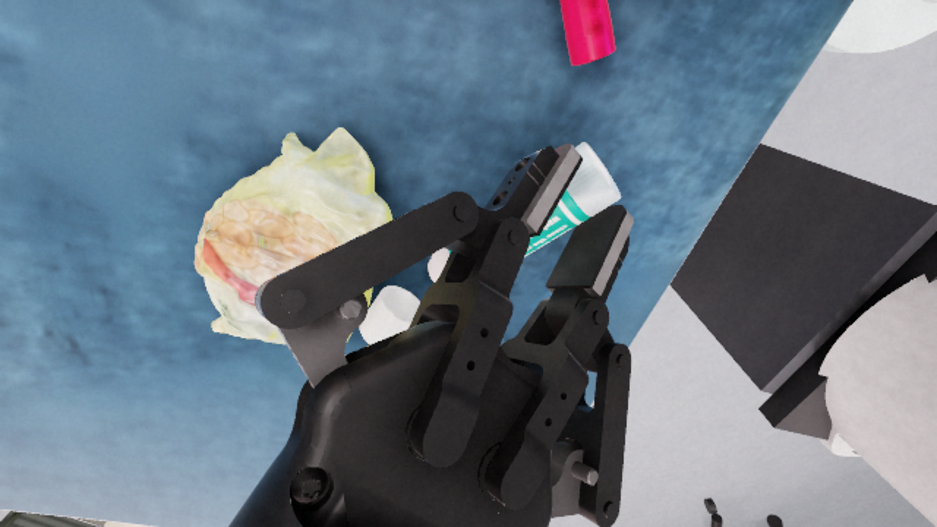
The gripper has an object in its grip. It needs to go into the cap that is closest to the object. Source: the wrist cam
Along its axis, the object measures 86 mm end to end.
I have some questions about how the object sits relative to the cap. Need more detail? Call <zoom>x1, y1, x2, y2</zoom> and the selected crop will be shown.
<zoom>350, 240, 500, 390</zoom>
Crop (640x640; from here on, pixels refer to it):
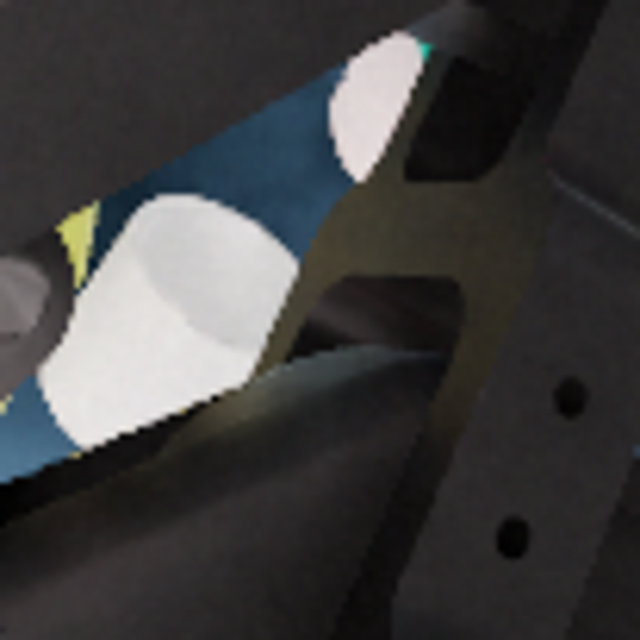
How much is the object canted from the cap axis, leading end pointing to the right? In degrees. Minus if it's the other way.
-15
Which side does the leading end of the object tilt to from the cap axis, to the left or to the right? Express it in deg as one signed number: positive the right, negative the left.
-15
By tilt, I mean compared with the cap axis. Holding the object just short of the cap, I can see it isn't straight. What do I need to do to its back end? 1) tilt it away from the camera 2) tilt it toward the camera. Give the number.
1
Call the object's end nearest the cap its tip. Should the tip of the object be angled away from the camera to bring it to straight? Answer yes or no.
no
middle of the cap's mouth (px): (228, 273)
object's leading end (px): (390, 151)
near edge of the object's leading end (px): (359, 189)
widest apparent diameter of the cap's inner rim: 188 px
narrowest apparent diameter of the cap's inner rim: 104 px
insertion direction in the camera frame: [-0.59, 0.71, 0.39]
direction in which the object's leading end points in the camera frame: [-0.74, 0.48, 0.47]
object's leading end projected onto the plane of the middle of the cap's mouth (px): (258, 317)
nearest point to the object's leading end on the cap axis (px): (356, 107)
